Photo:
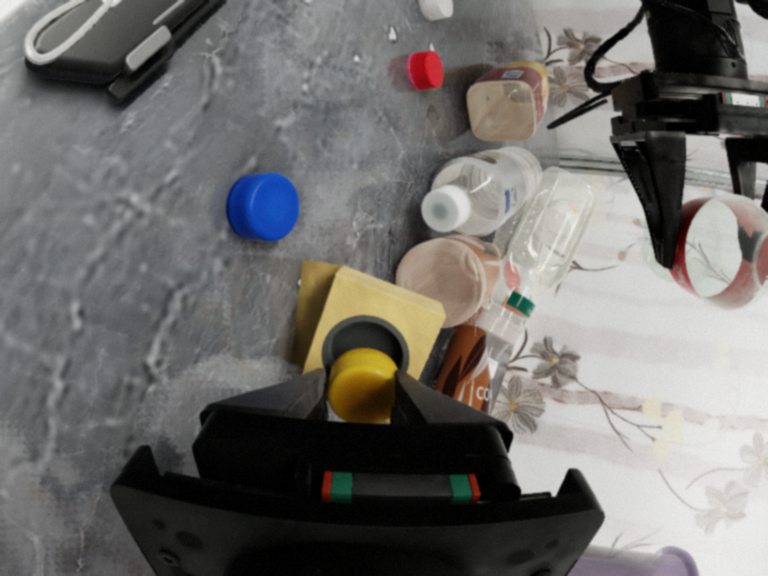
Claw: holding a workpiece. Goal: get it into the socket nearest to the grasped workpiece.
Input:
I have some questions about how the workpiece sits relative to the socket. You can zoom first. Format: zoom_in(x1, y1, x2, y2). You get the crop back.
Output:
zoom_in(270, 250, 470, 450)
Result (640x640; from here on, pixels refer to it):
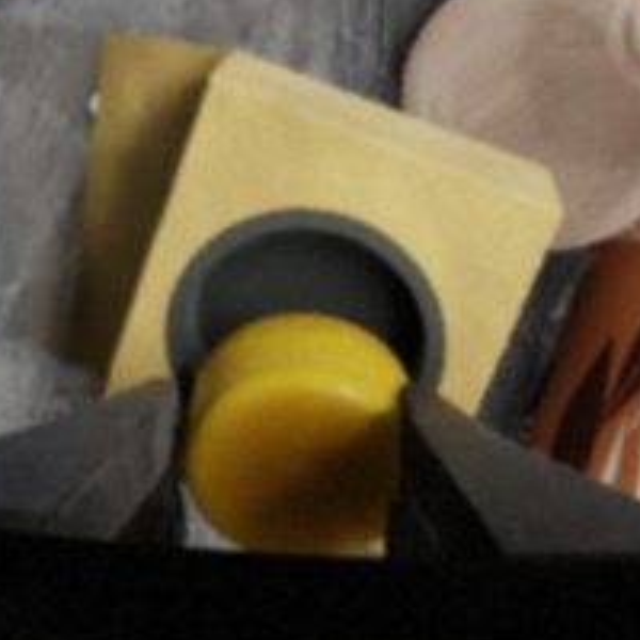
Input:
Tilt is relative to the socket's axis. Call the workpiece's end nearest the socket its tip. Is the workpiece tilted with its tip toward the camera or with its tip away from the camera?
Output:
It's tilted 6° with its tip toward the camera.
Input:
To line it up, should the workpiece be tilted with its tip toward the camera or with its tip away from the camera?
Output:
Tilt it 6° with its tip away from the camera.
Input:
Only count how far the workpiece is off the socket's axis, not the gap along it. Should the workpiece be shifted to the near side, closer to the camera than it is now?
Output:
Yes
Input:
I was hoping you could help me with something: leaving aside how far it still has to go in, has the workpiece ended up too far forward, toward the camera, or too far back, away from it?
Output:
back
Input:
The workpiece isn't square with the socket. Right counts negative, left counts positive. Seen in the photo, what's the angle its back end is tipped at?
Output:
-6°
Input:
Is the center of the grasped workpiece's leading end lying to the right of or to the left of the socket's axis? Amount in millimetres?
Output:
Right, 1.9 mm
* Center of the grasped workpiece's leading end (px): x=302, y=410
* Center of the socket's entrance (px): x=304, y=344
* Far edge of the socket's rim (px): x=279, y=449
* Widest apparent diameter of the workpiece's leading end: 221 px
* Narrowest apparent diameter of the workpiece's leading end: 186 px
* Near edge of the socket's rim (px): x=331, y=232
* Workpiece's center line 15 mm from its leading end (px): x=300, y=472
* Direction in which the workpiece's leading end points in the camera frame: [-0.03, -0.32, 0.95]
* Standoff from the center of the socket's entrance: 3.1 mm
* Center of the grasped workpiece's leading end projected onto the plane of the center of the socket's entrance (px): x=304, y=401
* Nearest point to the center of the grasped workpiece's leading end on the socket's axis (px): x=302, y=353
